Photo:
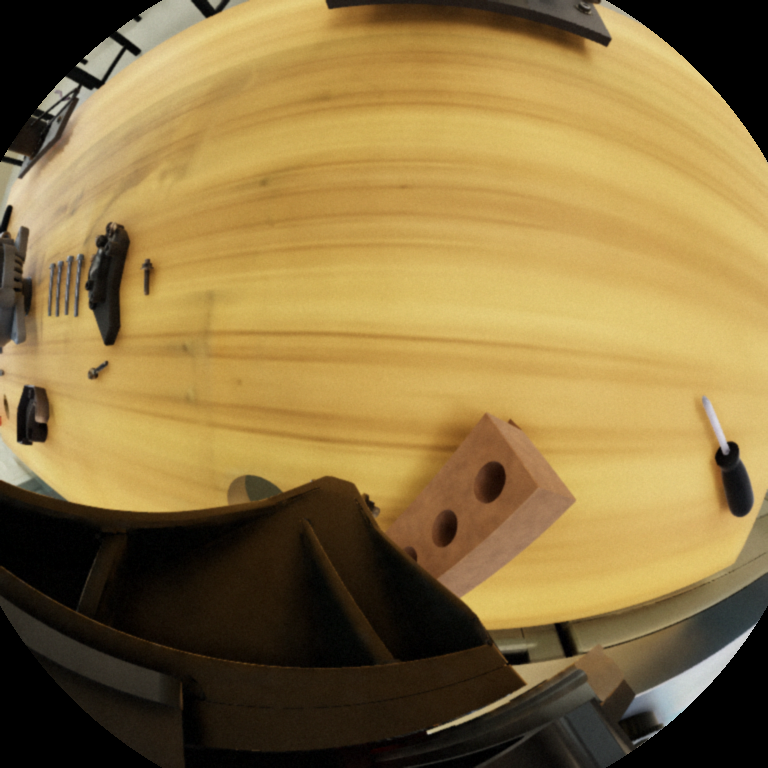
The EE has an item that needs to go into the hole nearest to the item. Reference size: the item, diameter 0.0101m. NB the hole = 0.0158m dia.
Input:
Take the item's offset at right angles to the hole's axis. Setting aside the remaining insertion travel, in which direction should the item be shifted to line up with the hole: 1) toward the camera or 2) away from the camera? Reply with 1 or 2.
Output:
1

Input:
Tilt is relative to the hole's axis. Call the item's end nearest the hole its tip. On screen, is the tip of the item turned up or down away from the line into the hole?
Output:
down

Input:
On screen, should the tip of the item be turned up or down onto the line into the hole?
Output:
up

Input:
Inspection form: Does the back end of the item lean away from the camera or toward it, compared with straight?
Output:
The back end leans 7° away from the camera.
